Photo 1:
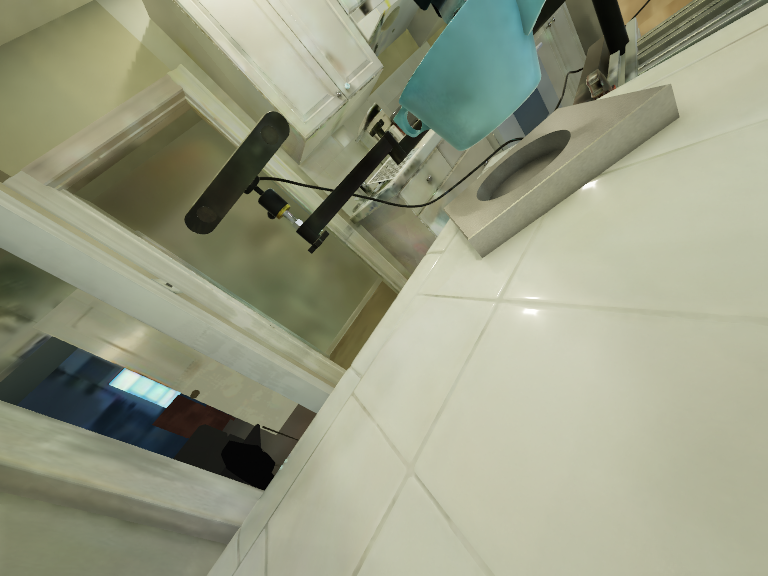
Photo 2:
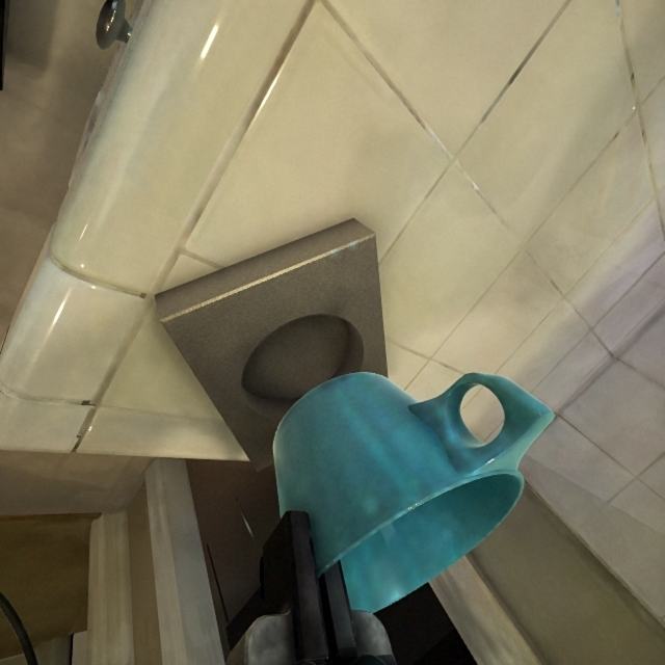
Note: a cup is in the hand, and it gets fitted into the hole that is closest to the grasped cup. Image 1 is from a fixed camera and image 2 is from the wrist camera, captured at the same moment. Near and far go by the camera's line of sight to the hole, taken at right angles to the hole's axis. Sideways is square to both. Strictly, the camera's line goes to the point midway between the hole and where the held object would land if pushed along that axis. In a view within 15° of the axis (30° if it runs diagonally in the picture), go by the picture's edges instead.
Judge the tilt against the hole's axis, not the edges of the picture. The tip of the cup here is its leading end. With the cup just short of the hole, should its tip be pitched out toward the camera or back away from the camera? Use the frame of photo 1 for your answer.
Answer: Back away from the camera
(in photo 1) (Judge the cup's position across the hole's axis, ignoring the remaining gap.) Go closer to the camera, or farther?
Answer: Closer.
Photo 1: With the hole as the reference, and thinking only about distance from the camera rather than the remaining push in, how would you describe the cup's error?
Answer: Further from the camera than the target
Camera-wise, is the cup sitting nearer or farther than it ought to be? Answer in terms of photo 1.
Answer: farther
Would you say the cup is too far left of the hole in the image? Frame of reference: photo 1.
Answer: No
